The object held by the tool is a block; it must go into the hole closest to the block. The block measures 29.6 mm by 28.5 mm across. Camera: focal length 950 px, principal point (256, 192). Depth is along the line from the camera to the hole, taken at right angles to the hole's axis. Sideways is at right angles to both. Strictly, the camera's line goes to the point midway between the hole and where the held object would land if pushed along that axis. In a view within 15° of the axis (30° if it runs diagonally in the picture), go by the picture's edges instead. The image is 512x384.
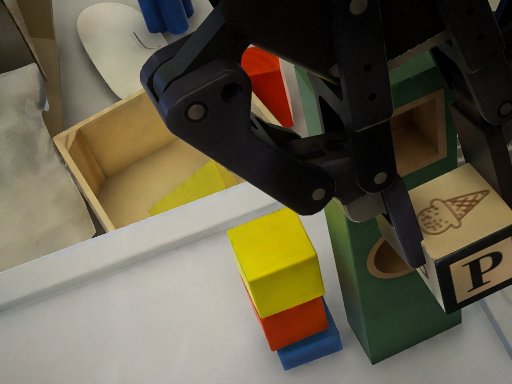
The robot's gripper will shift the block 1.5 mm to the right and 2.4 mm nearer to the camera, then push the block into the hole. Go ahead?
No. Tilt the block's back end 6° further from the camera, pivoting on its leading end. Turn it 3° clockwise, as seen from its back end. Then make that move, and push it straight in.
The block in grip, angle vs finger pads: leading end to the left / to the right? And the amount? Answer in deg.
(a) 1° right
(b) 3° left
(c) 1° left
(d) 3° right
d
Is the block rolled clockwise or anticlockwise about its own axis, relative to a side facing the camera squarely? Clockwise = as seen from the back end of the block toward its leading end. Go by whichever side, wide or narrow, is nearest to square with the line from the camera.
Clockwise
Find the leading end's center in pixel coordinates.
(436, 207)
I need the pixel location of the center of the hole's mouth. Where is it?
(397, 145)
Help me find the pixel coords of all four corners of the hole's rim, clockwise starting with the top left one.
(352, 134), (435, 97), (438, 154), (361, 189)
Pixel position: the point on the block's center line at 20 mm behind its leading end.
(465, 247)
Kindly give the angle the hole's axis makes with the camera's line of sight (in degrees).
53
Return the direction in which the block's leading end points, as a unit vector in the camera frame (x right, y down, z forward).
[-0.33, -0.63, 0.70]
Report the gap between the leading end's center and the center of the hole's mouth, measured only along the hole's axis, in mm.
28.6
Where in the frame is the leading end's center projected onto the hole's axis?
(438, 201)
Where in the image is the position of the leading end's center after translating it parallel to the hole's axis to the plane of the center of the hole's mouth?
(396, 150)
